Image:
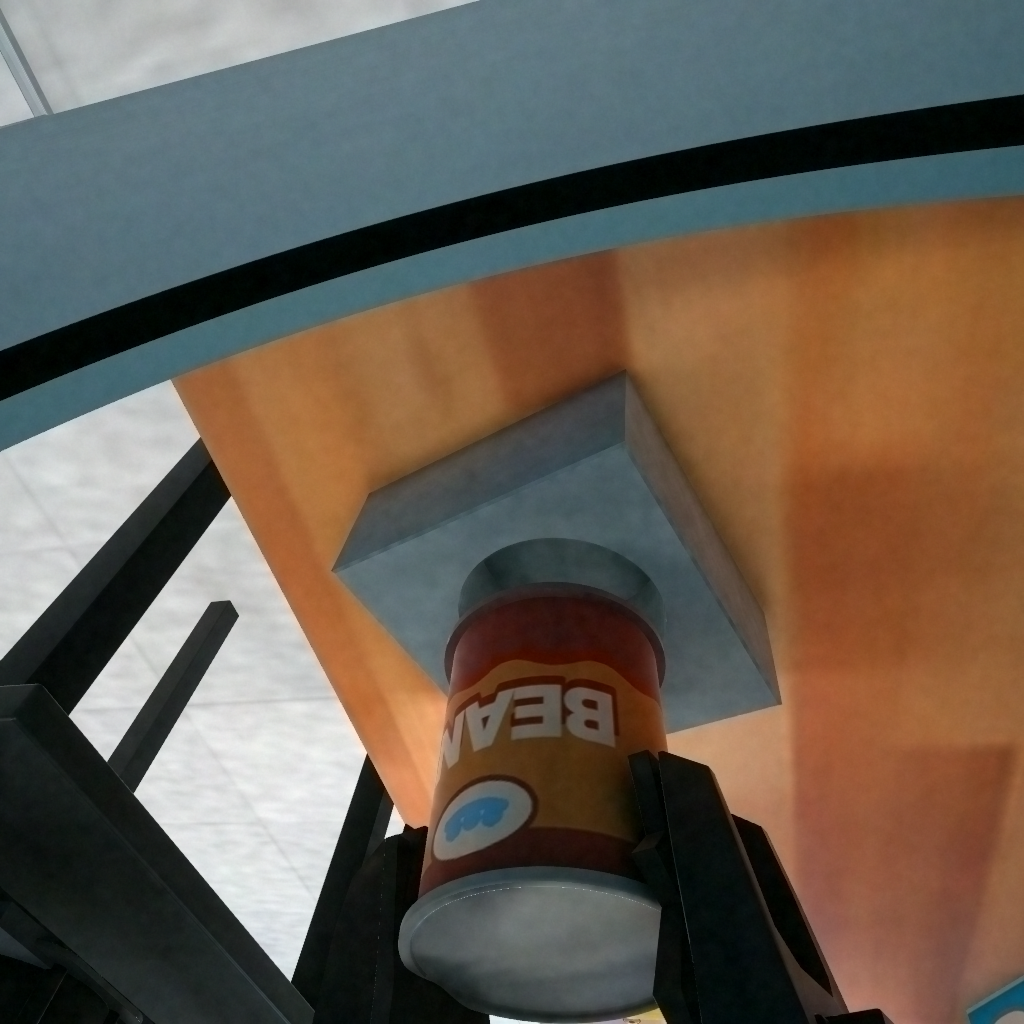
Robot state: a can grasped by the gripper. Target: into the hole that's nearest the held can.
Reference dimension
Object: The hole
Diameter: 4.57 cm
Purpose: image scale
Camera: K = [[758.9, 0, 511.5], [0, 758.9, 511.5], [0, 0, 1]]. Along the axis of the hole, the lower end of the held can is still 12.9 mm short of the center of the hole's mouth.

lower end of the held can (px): (554, 663)
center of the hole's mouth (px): (560, 619)
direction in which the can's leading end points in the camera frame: [0.05, -0.59, 0.80]
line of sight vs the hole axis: 44°
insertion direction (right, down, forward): [0.13, -0.59, 0.80]
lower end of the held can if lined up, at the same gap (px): (555, 663)
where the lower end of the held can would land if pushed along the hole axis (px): (558, 620)
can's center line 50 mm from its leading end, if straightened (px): (527, 905)
